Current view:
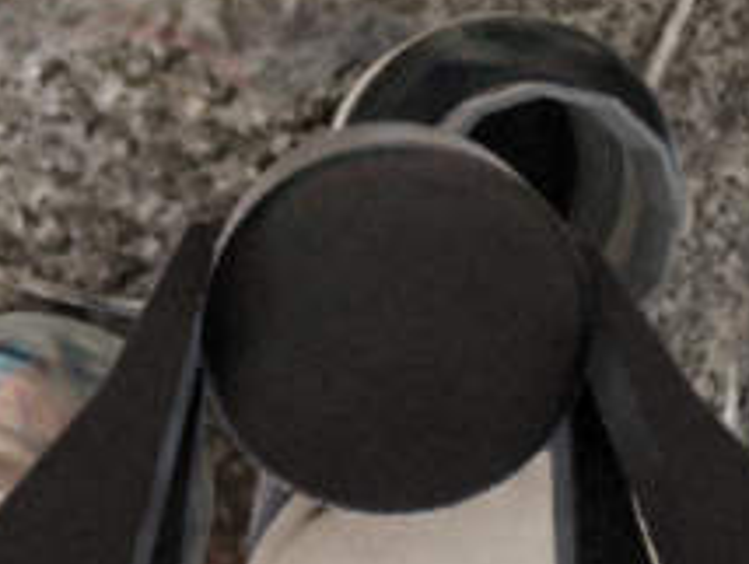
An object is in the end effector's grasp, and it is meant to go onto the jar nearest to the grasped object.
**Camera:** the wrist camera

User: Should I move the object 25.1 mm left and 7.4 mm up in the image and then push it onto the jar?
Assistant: No. That move goes the wrong way. Swing the object's back end 5.2° up in the image, pivoting on its leading end. Shift the object 25.1 mm right and 7.4 mm up in the image. Then slide it straight on.

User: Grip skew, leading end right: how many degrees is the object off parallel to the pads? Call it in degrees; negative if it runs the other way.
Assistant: -0.4
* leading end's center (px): [387, 294]
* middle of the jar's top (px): [553, 225]
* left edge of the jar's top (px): [413, 227]
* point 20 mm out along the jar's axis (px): [588, 245]
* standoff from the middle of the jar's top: 11.9 mm
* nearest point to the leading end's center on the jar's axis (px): [572, 236]
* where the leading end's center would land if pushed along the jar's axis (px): [381, 278]
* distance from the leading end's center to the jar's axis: 26.2 mm
